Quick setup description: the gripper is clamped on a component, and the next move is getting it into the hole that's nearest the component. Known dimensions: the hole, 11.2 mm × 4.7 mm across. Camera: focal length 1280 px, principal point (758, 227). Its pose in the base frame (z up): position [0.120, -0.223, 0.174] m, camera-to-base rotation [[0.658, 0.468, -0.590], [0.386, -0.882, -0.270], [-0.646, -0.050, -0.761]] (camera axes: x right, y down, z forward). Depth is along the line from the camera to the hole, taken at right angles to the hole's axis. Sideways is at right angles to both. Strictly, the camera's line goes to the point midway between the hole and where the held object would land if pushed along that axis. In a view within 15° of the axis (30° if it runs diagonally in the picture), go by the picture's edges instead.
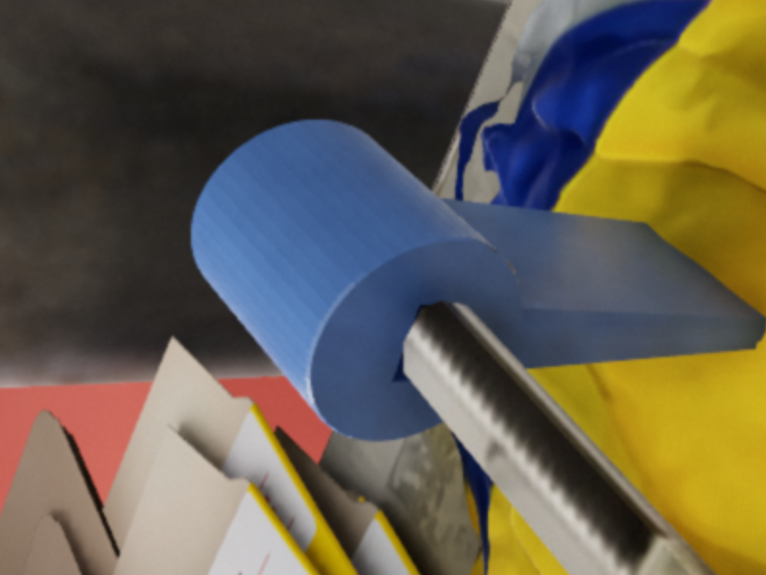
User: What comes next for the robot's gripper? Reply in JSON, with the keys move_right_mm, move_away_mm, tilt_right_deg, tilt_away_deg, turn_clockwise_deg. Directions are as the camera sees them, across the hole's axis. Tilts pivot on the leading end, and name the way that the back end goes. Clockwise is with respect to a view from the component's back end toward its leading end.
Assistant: {"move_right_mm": -1.7, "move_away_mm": 2.5, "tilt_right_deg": 2, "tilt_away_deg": 2, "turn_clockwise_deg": -8}
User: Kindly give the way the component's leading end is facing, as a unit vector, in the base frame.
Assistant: [-1.00, 0.01, -0.05]
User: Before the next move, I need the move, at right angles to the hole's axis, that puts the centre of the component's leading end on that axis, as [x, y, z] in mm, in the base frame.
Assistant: [0.0, -2.8, -1.0]
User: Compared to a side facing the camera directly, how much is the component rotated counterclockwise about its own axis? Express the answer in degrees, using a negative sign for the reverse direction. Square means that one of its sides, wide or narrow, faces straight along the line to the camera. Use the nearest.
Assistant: 30.3
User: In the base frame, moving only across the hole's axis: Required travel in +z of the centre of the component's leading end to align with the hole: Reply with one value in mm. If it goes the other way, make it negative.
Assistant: -1
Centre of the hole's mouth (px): (421, 343)
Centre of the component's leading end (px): (425, 327)
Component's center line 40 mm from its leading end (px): (600, 527)
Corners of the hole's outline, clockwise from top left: (420, 305), (451, 305), (423, 380), (392, 381)
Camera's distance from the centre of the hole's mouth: 16.7 cm
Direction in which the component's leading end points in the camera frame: [-0.62, -0.48, 0.62]
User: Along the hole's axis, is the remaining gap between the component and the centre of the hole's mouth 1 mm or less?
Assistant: Yes
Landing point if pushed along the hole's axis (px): (422, 324)
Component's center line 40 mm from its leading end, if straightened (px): (616, 521)
